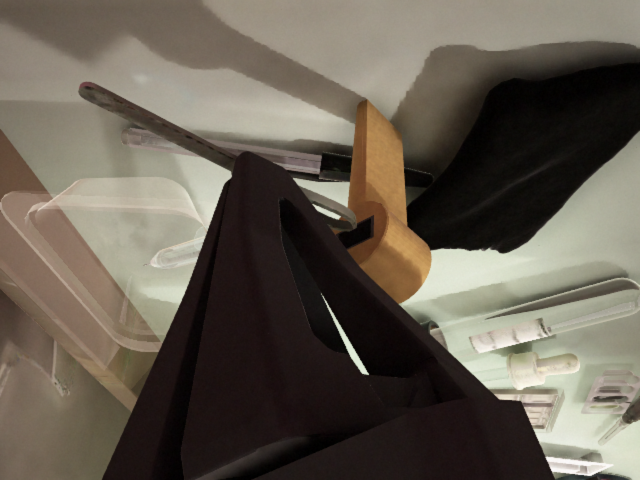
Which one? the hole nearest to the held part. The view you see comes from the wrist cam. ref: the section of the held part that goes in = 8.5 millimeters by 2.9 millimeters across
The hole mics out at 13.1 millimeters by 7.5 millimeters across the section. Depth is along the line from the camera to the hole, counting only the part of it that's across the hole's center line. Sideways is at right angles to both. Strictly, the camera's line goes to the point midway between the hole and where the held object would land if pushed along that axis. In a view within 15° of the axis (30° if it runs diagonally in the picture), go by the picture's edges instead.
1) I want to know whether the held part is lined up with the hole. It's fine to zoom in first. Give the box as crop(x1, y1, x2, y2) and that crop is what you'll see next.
crop(310, 170, 410, 270)
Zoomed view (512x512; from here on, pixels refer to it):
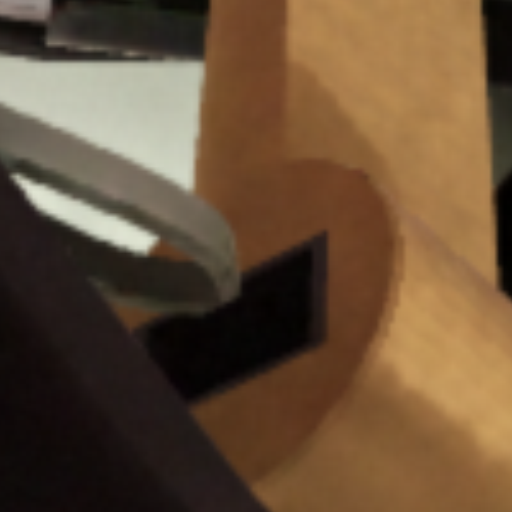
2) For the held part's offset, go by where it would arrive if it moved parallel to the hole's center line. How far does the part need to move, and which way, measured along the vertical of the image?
2.2 mm toward the bottom
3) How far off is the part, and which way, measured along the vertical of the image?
2.2 mm toward the top
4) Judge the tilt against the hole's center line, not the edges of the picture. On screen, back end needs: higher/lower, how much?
Higher, 9°
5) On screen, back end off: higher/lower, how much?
Lower, 9°
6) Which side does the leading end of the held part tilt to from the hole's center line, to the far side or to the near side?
Far side
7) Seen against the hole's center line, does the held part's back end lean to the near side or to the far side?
Near side
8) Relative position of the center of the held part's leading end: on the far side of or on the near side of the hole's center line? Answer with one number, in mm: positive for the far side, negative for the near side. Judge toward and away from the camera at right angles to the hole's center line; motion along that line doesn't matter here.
-2.5
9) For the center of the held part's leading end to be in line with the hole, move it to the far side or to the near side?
Far side
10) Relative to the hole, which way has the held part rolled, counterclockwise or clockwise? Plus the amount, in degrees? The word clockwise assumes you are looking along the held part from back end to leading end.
Clockwise, 2 deg
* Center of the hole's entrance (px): (225, 335)
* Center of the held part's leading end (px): (218, 283)
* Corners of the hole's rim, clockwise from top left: (146, 329), (312, 245), (309, 342), (139, 424)
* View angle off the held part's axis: 46 deg
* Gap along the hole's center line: 4.5 mm
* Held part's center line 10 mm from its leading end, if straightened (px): (103, 191)
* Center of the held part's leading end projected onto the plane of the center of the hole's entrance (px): (267, 322)
